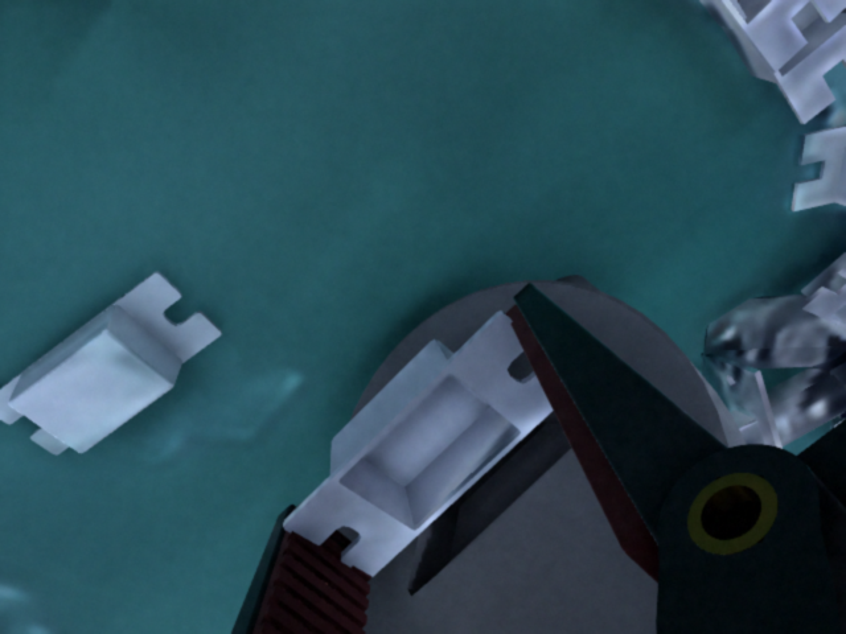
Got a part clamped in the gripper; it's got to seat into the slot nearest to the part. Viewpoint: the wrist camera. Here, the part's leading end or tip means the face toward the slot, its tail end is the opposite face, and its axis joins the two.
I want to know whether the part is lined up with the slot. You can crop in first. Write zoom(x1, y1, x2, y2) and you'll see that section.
zoom(310, 254, 690, 634)
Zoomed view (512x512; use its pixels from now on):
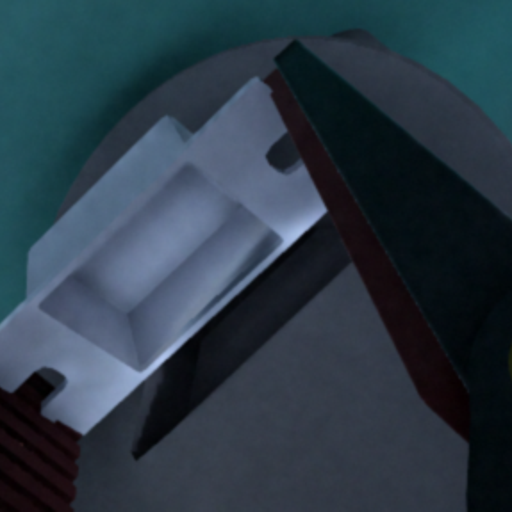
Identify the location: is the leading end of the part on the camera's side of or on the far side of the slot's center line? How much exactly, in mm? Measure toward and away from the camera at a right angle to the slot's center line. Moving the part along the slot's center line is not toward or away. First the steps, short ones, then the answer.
Leading end at (207, 286), slot at (240, 304)
Gap along the axis ≈ 8.5 mm
Pushed straight in, it lands at (234, 296)
Its miss has a component of 7.9 px away from the camera
Scale that way ≈ 5.09 px/mm
Offset = 7.9 / 5.09 = 1.6 mm
Answer: 1.6 mm to the far side
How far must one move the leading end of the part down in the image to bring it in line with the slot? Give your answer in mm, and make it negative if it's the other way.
0.9
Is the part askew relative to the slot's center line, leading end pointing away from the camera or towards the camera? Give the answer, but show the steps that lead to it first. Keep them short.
Leading end at (207, 286)
20 mm back along its center line: (119, 218)
If it were straight, that would be at (132, 259)
The difference has a component of 34.8 px away from the camera
At about 5.08 px/mm, that's 34.8 / 5.08 = 6.9 mm
Its tail end leans asin(6.9 / 20) = 20° that way, so its leading end points towards the camera
Answer: Towards
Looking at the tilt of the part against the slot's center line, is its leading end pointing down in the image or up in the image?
Down
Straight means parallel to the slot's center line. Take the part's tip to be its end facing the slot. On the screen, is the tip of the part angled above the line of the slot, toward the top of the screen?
No
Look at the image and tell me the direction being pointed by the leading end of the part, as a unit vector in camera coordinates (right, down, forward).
[0.70, 0.62, 0.36]
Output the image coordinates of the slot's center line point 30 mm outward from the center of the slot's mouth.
(131, 266)
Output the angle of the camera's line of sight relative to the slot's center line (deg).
32
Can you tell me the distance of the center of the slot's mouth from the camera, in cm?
13.9 cm
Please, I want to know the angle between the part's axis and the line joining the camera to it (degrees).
57
